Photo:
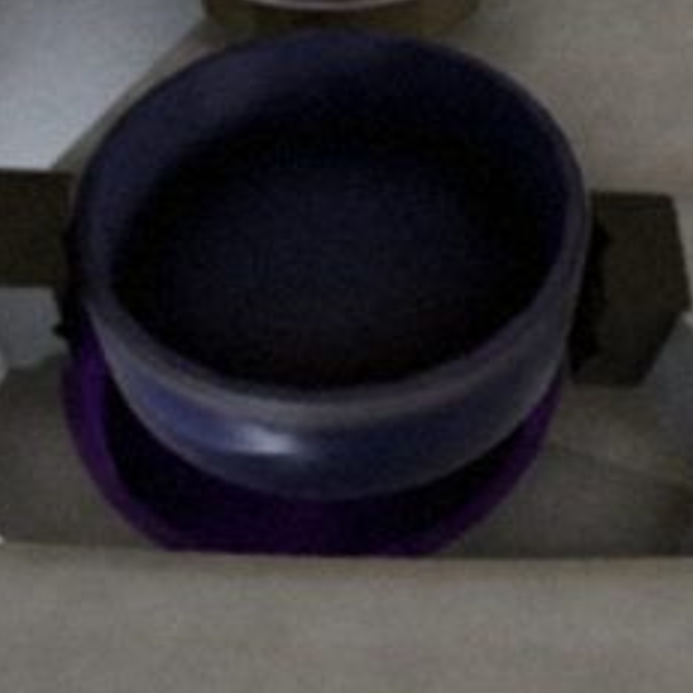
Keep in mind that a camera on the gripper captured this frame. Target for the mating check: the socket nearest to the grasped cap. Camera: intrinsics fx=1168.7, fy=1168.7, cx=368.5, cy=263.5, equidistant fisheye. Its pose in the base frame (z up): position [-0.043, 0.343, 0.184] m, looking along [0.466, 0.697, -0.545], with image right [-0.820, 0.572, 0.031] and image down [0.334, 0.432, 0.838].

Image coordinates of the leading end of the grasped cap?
[335, 300]

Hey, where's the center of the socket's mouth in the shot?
[307, 341]

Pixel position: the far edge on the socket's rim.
[280, 160]

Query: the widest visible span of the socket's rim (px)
461

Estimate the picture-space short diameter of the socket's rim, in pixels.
401

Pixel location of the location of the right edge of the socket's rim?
[534, 303]

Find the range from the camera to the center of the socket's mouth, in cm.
15.2 cm

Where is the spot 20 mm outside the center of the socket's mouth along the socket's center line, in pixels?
[291, 256]

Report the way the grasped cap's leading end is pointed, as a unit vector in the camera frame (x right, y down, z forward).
[0.02, 0.63, 0.77]

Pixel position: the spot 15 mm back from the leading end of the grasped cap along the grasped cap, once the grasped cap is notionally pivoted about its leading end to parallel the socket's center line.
[325, 230]

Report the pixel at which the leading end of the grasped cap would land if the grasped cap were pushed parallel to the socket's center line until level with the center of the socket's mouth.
[341, 345]

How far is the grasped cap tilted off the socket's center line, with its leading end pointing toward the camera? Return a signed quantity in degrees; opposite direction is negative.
6

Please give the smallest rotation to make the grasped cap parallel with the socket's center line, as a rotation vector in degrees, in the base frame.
[-5, 3, 2]

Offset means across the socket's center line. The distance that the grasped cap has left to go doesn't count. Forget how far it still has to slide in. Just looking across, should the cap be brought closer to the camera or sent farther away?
farther away

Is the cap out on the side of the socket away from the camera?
No

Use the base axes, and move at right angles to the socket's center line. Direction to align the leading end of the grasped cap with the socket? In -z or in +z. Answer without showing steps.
-z

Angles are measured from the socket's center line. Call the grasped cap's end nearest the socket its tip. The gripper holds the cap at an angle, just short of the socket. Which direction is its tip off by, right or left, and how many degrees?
Left, 2 degrees

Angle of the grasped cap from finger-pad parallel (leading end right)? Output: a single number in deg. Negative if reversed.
5

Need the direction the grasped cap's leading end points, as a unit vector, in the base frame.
[0.55, 0.82, 0.11]
